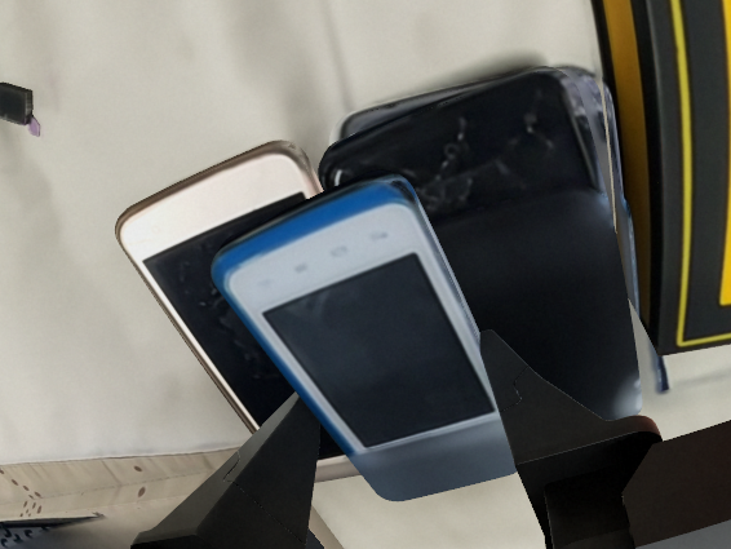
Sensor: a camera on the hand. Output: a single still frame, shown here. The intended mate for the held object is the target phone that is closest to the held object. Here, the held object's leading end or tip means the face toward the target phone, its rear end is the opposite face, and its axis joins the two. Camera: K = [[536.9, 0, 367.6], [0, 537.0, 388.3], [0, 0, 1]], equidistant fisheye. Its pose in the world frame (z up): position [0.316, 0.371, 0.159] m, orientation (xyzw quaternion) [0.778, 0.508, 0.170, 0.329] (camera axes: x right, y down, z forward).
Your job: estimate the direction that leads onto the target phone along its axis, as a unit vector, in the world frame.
[0.00, 0.00, -1.00]

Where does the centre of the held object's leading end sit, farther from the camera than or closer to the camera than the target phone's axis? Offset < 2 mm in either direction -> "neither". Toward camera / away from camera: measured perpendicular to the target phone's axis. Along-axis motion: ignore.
farther

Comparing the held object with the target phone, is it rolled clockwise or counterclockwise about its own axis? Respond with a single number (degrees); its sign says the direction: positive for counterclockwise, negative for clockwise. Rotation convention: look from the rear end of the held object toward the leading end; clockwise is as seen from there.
1

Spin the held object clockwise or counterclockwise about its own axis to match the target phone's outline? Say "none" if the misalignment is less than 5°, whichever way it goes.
none

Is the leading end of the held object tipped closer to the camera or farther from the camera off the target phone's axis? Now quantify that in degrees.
0°

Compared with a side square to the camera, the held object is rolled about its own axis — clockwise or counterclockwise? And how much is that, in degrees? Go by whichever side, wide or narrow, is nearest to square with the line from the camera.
counterclockwise, 26°

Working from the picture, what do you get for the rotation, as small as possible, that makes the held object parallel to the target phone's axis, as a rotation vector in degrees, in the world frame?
[0, -1, 0]

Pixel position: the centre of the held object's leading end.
[391, 361]

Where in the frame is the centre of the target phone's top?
[514, 310]

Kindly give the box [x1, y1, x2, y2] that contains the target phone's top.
[304, 60, 645, 466]

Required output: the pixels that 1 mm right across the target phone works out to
3.1

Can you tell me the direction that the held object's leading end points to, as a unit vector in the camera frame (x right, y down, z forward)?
[0.06, -0.69, 0.72]

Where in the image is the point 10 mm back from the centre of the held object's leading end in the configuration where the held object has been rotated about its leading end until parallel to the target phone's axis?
[390, 381]

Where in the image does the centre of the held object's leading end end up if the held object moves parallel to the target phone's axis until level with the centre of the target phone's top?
[392, 349]
